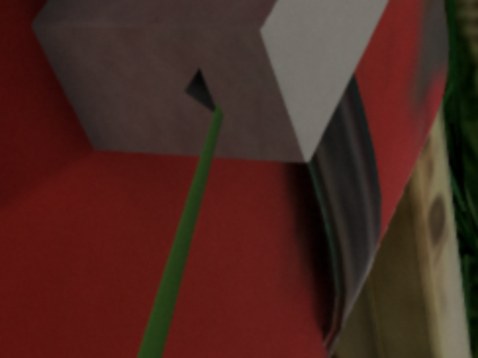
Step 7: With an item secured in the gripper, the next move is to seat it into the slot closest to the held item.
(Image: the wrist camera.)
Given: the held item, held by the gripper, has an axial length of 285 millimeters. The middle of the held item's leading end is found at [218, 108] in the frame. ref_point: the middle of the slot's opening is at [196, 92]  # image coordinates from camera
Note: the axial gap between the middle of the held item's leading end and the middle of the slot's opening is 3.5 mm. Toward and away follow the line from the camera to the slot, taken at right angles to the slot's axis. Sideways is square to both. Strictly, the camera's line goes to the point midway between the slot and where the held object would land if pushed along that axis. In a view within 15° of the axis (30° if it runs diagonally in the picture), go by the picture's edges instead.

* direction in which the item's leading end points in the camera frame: [0.12, -0.78, 0.61]
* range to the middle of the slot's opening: 14.2 cm
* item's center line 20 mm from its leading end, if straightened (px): [139, 248]
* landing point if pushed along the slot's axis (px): [231, 85]
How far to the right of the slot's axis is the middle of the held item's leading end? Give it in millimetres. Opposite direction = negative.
2.8
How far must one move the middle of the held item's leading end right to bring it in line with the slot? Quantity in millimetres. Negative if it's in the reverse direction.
-2.8
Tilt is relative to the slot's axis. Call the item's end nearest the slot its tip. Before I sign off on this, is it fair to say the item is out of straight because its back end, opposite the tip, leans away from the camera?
No
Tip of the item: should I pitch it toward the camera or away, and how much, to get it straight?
Toward, 8°
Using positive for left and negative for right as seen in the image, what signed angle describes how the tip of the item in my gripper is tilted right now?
9°
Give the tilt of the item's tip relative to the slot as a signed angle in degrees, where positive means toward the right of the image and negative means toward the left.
-9°
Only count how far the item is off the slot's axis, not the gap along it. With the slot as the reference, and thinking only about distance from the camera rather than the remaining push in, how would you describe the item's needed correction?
Further from the camera
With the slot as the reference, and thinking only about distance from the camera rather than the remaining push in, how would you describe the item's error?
Closer to the camera than the target
